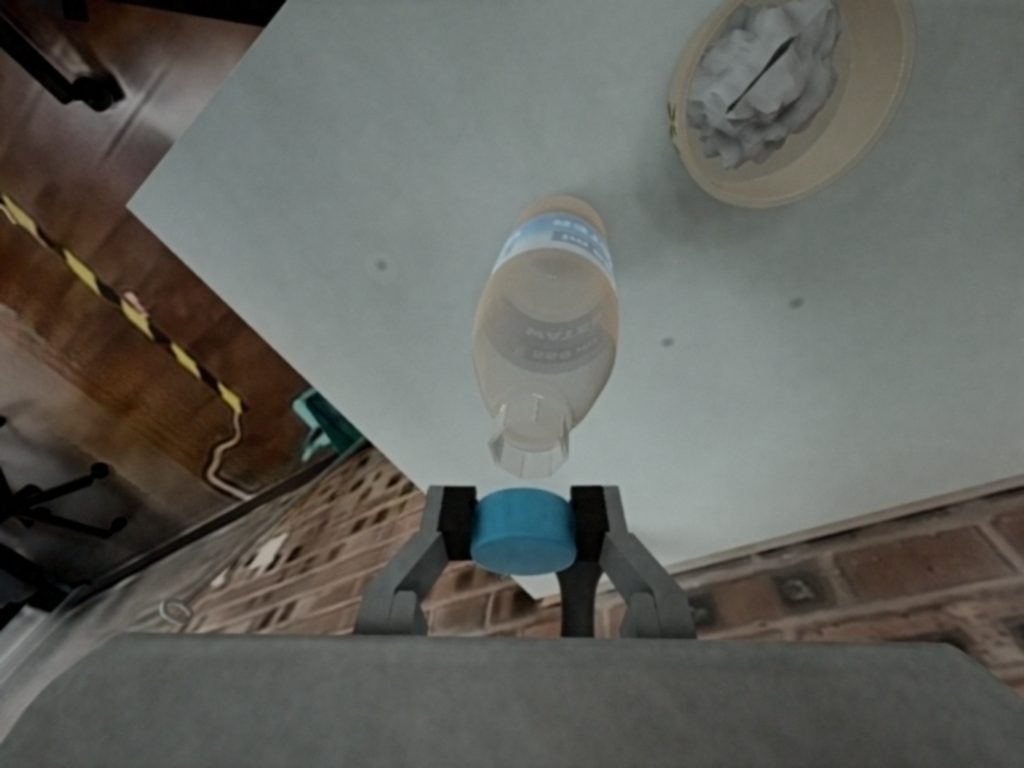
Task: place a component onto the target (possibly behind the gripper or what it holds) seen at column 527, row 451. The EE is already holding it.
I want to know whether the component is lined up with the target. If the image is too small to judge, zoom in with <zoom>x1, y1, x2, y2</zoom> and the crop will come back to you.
<zoom>370, 410, 610, 650</zoom>
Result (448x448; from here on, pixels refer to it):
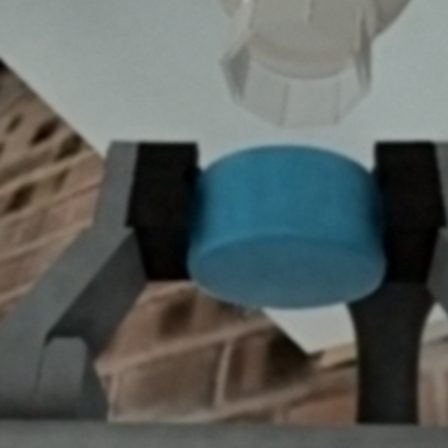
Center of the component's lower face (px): [286, 188]
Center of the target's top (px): [294, 77]
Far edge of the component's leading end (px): [278, 227]
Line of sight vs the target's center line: 43.0 degrees
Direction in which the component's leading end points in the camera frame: [0.02, -0.74, 0.68]
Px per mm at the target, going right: 6.0
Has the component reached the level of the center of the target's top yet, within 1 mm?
No
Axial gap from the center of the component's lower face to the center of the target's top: 10.4 mm
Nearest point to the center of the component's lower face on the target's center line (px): [288, 122]
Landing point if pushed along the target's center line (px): [292, 142]
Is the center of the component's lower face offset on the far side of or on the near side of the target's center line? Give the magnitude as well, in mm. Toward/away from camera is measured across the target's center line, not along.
15.6 mm to the far side
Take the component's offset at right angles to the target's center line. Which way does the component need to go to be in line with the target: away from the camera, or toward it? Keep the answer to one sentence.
It needs to go toward the camera.
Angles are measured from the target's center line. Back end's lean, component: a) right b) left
a
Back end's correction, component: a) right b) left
b
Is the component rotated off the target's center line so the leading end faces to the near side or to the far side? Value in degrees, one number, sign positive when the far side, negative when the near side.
-12.7
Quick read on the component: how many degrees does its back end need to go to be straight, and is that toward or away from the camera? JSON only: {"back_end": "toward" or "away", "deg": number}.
{"back_end": "toward", "deg": 12.7}
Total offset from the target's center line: 15.6 mm
